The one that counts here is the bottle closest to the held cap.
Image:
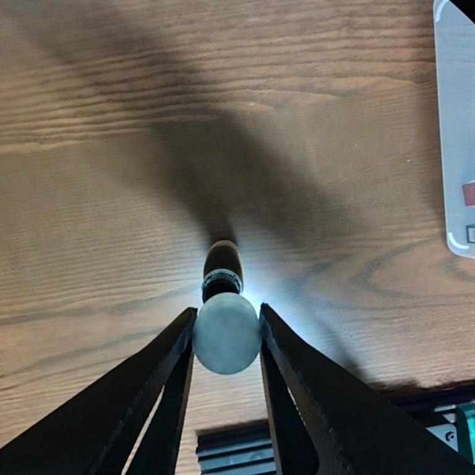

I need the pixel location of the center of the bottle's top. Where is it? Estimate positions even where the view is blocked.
[220, 297]
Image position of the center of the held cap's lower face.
[227, 323]
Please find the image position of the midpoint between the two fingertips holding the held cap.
[227, 315]
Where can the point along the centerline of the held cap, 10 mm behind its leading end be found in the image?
[227, 332]
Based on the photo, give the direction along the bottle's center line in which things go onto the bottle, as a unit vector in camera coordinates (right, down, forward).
[-0.02, -0.10, 0.99]
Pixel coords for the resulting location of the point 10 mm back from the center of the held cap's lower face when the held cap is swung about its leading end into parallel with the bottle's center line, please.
[227, 336]
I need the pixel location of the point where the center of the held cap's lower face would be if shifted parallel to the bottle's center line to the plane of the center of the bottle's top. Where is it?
[228, 297]
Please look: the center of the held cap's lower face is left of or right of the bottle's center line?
right
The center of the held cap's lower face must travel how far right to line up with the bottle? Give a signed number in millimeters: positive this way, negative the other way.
-5.3
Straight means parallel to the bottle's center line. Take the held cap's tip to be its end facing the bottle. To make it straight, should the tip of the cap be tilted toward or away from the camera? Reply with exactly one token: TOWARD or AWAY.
TOWARD
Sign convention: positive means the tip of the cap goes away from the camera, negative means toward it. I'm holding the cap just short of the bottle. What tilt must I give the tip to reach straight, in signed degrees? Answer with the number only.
-10.7
